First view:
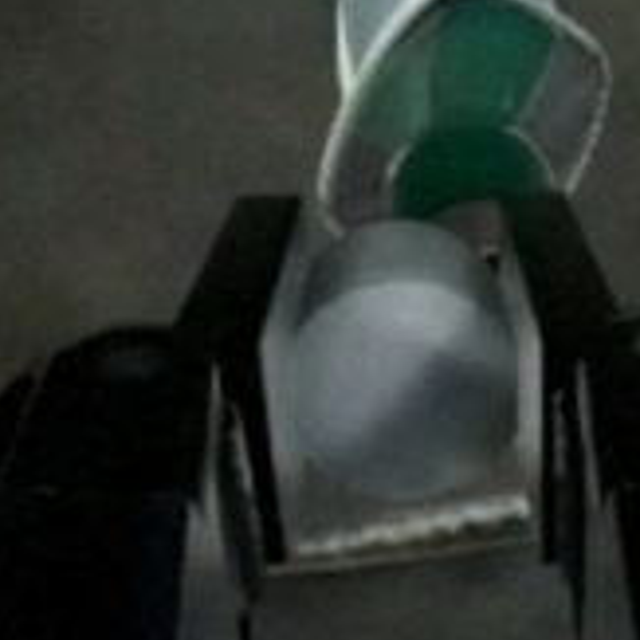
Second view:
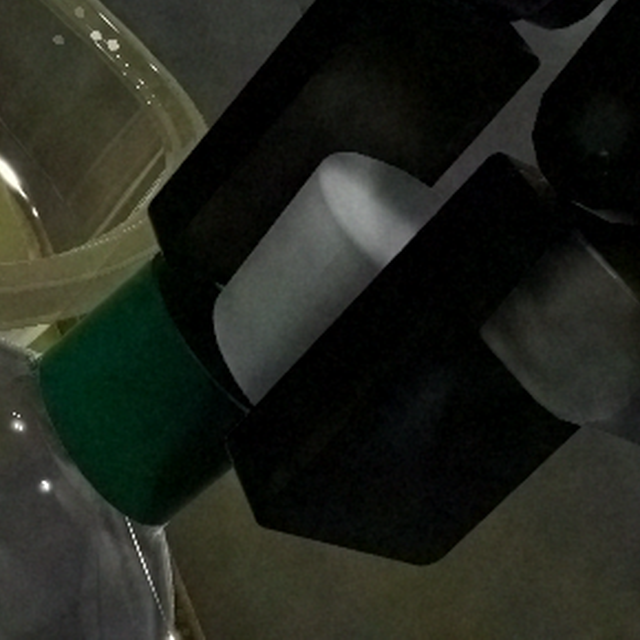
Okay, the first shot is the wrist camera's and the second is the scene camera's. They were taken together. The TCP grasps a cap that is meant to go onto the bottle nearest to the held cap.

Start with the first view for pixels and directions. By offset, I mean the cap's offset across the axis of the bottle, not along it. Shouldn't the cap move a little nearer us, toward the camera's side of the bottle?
Yes
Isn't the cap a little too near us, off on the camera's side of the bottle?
No
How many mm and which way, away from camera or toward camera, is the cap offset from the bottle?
1.2 mm away from the camera.
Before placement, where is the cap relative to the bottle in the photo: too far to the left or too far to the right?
It's too far to the left.
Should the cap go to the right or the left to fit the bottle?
It should go to the right.
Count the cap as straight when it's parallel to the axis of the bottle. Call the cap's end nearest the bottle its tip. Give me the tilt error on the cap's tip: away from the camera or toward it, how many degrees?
Away from the camera, 15°
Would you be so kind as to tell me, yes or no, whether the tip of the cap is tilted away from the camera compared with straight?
Yes
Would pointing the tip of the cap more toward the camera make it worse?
No
